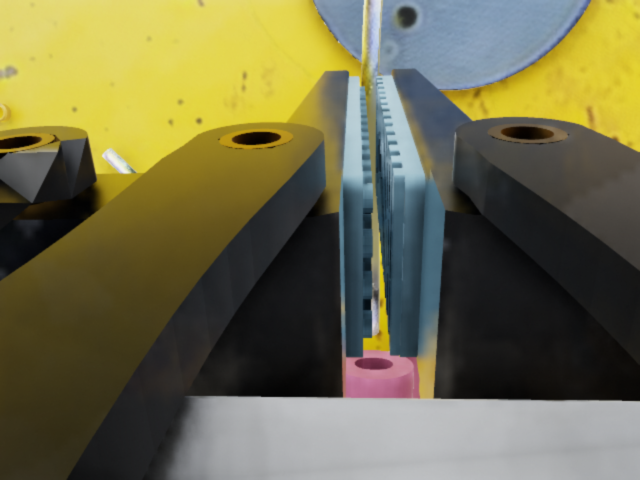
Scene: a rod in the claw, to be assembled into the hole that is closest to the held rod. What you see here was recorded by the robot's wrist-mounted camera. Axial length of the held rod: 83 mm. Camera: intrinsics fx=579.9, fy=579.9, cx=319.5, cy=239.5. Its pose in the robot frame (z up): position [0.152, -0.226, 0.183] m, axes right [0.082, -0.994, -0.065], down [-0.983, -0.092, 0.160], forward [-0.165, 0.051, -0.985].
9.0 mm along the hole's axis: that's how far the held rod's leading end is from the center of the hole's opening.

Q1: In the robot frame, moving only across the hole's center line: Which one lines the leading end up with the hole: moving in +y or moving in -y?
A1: -y

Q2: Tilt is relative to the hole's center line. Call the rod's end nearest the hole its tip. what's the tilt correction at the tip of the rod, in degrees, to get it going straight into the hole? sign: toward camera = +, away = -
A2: +15.6°

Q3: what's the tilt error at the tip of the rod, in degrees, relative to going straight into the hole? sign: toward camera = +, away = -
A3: -15.6°

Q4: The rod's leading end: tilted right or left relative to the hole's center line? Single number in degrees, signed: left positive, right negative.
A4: -0.3

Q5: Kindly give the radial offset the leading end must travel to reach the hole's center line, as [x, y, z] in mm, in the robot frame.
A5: [0.1, -0.8, -3.8]

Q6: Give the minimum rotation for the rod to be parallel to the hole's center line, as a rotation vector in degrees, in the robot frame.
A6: [-1, 15, -1]

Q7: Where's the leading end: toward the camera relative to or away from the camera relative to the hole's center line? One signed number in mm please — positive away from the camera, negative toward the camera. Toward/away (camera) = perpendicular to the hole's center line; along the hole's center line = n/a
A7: -3.8

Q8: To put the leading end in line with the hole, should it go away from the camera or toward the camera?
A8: away

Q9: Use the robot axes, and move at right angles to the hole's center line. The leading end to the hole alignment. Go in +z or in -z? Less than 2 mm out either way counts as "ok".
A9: -z

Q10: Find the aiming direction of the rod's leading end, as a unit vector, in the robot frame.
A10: [-0.96, -0.08, -0.27]
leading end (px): (371, 332)
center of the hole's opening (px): (373, 363)
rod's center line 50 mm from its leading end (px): (375, 116)
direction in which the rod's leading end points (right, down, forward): [0.02, 0.91, 0.42]
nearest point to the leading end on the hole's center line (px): (374, 327)
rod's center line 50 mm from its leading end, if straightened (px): (377, 111)
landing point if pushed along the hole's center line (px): (370, 369)
